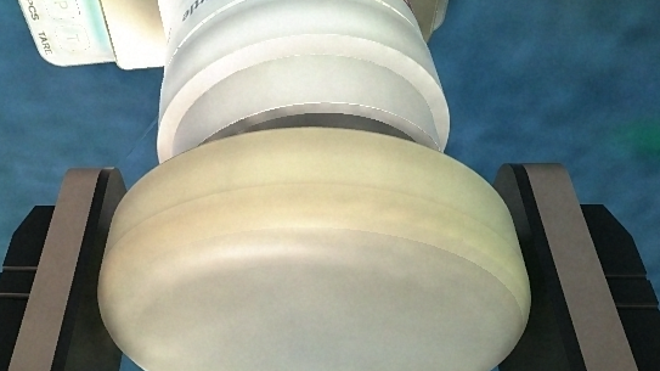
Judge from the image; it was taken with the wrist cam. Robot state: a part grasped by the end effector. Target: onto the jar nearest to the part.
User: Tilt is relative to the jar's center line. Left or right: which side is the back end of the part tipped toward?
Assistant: Left
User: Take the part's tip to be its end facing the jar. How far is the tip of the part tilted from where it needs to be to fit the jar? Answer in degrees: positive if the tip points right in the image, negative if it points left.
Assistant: +5°
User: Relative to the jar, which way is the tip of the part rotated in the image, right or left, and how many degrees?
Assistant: Right, 5 degrees
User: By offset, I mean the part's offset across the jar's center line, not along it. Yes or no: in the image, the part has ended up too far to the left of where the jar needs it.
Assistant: Yes
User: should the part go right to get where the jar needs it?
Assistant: yes
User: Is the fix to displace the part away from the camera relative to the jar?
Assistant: Yes
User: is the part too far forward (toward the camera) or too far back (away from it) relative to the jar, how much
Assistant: too far forward, 4.9 mm
